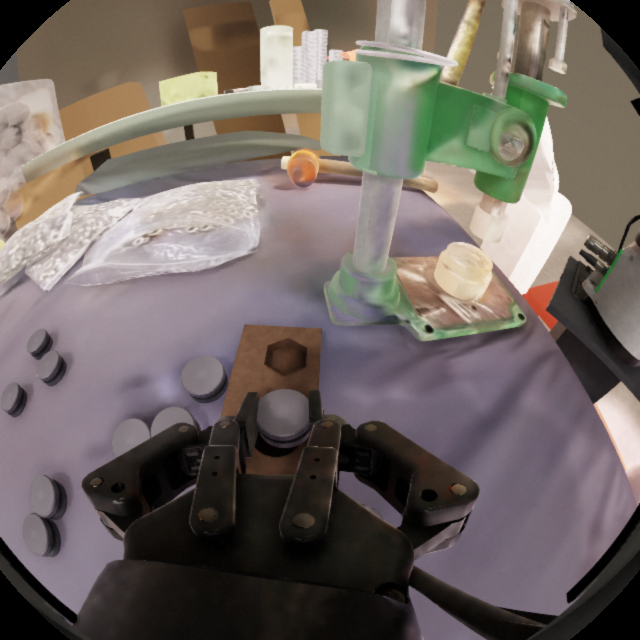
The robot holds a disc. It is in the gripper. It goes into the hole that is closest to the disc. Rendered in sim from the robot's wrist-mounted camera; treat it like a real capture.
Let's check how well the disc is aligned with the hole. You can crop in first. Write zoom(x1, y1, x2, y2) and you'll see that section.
zoom(240, 370, 360, 490)
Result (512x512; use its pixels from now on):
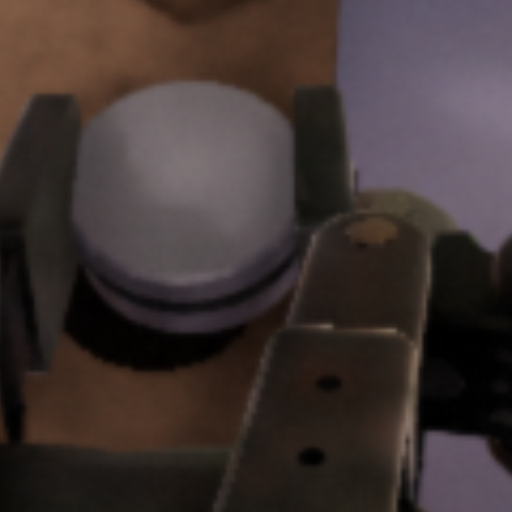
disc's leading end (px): [194, 235]
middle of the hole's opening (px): [154, 258]
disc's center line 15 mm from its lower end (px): [184, 177]
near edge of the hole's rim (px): [183, 367]
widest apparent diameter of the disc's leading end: 231 px
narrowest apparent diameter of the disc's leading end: 190 px
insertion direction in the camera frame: [-0.03, 0.67, 0.74]
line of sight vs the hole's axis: 21 degrees
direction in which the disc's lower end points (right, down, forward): [0.00, 0.81, 0.59]
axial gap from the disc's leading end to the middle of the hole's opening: 3.8 mm
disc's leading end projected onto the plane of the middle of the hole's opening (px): [196, 244]
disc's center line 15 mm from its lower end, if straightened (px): [186, 196]

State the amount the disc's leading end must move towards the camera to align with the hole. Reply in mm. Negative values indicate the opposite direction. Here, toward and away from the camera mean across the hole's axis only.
+0.5

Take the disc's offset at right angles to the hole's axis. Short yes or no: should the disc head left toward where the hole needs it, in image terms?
Yes

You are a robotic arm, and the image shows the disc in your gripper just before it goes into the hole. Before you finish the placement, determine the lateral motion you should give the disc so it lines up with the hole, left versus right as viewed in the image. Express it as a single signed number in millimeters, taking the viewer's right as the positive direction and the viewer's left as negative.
-6.6 mm

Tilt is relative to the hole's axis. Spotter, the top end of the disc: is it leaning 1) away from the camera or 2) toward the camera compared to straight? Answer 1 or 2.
1

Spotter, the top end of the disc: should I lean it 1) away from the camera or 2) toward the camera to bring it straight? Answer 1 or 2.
2
